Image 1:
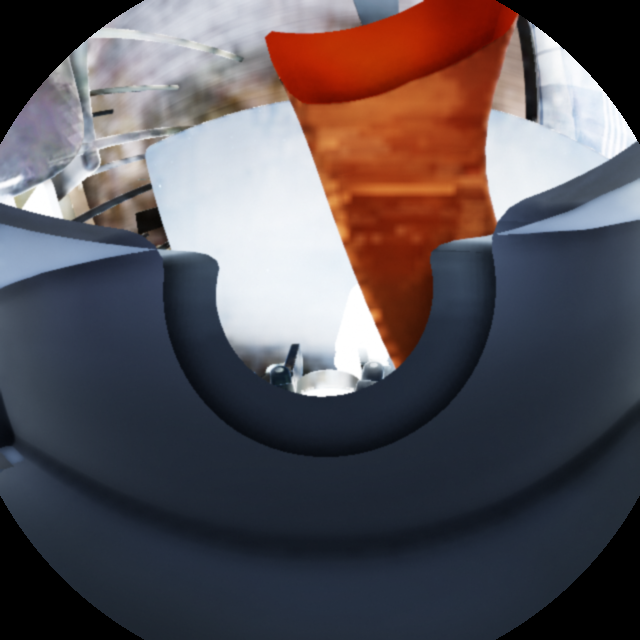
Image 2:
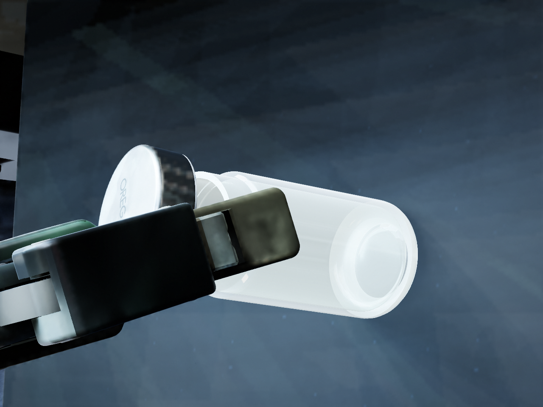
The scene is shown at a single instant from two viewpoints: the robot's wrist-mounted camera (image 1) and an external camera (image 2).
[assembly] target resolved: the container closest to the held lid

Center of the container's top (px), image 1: [359, 364]
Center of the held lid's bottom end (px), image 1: [328, 387]
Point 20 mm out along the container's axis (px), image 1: [355, 386]
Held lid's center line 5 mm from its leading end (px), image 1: [328, 393]
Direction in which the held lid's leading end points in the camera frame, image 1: [0.01, -0.71, 0.70]
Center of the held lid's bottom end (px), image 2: [165, 222]
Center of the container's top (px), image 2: [193, 229]
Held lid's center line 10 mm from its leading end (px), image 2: [136, 215]
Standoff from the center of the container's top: 2.6 cm
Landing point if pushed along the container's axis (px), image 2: [227, 232]
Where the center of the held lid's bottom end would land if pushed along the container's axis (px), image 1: [336, 359]

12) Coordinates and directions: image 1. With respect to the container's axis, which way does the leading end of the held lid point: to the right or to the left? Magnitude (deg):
Left, 14 degrees

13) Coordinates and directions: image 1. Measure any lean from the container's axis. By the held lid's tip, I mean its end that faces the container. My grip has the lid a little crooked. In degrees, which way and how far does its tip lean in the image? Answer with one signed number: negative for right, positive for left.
14°

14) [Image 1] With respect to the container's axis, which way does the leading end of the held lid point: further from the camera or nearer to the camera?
Nearer

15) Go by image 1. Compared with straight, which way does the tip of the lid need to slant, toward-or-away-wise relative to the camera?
Away from the camera

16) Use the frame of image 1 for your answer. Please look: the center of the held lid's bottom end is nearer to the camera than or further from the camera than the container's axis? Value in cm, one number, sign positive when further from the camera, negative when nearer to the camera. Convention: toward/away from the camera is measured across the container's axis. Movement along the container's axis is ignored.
0.0

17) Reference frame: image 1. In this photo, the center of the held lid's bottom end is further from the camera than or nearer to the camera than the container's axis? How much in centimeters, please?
0.0 cm
